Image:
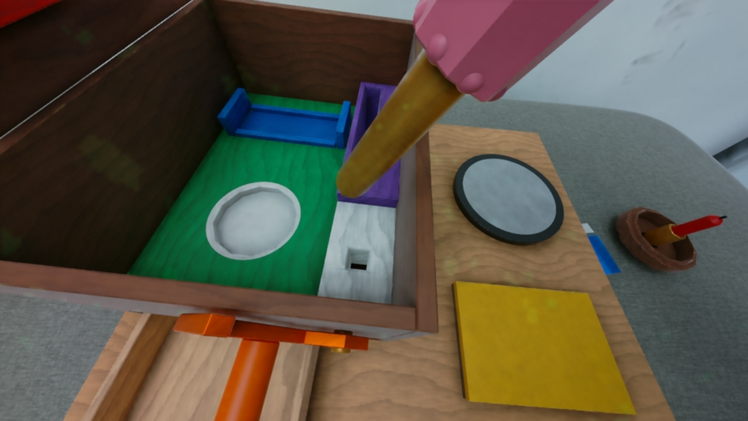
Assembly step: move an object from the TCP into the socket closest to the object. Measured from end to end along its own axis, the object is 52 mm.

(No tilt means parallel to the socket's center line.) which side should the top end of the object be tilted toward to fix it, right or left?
left
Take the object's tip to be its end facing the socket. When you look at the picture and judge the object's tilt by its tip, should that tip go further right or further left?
The tip should go further right.
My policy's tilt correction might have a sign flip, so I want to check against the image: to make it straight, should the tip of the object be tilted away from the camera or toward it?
The tip should be tilted toward the camera.
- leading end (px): [345, 190]
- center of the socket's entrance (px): [358, 258]
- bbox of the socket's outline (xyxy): [345, 247, 370, 271]
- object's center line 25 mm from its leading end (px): [428, 91]
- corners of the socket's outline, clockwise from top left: [349, 247], [370, 249], [368, 271], [345, 268]
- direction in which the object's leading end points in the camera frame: [-0.48, 0.38, 0.79]
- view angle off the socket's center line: 19°
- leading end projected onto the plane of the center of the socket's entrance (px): [349, 259]
